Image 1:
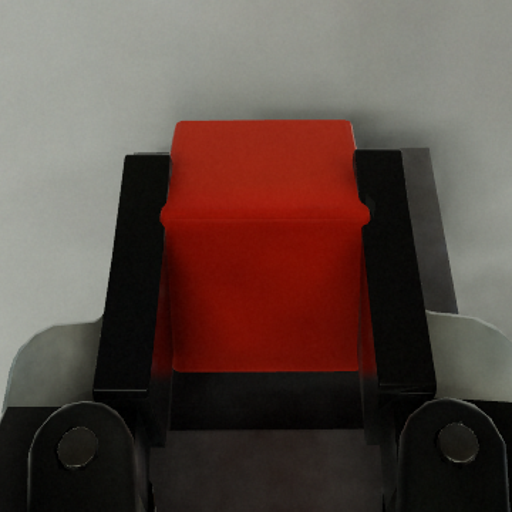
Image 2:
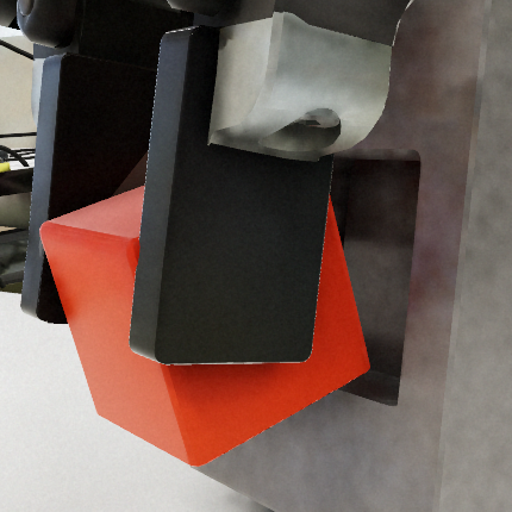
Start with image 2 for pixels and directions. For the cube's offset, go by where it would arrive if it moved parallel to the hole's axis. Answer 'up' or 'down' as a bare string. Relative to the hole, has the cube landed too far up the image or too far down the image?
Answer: up

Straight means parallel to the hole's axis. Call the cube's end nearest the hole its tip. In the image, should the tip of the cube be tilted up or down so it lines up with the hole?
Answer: down

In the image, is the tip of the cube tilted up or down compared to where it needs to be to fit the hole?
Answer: up

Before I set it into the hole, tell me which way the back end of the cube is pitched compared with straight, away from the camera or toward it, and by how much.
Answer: Away from the camera by 2.5°

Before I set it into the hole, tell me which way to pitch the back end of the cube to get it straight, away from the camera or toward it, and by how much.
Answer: Toward the camera by 2.5°
